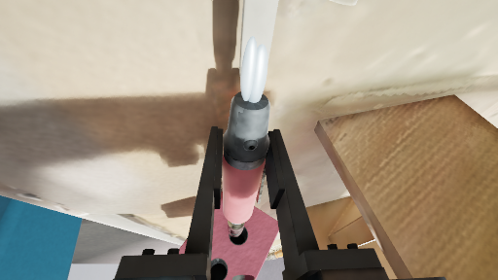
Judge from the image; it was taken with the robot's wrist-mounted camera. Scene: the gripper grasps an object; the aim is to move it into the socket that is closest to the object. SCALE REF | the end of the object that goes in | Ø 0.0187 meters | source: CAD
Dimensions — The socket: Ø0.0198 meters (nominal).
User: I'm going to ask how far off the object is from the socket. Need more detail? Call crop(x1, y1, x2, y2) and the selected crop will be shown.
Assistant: crop(190, 170, 290, 270)
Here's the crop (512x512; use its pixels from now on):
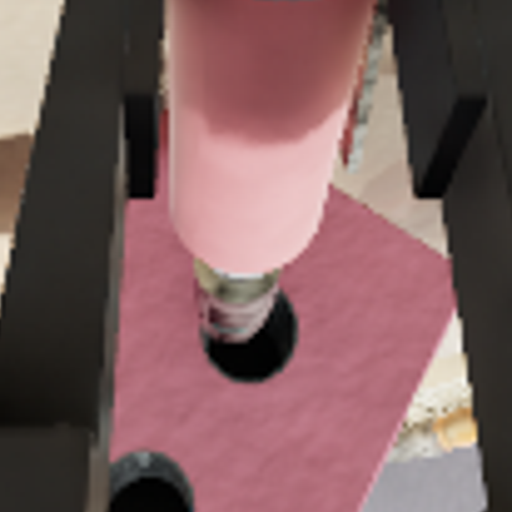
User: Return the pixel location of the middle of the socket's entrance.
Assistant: (249, 329)
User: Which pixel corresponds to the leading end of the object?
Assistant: (232, 306)
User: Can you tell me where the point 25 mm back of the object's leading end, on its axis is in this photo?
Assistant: (238, 256)
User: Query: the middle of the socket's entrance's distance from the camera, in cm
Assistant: 24.5 cm
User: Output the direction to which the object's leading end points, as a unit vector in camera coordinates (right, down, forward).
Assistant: [-0.10, 0.70, 0.70]
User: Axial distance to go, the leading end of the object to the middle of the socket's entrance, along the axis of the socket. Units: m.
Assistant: Unclear from nearly end-on: roughly 0.0000 to 0.0140 m. A side view would settle it.
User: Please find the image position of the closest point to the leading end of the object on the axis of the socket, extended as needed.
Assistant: (252, 319)
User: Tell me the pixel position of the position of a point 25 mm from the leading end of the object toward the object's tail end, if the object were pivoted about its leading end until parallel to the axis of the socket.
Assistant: (237, 273)
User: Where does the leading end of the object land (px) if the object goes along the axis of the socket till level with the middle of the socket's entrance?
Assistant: (230, 317)
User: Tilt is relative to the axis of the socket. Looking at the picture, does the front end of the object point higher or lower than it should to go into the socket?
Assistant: lower
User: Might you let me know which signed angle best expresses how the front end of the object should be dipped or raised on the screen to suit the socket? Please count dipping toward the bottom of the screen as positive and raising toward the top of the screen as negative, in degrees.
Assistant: -7°
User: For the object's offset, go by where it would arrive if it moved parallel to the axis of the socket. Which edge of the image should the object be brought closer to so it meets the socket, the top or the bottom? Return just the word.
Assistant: bottom
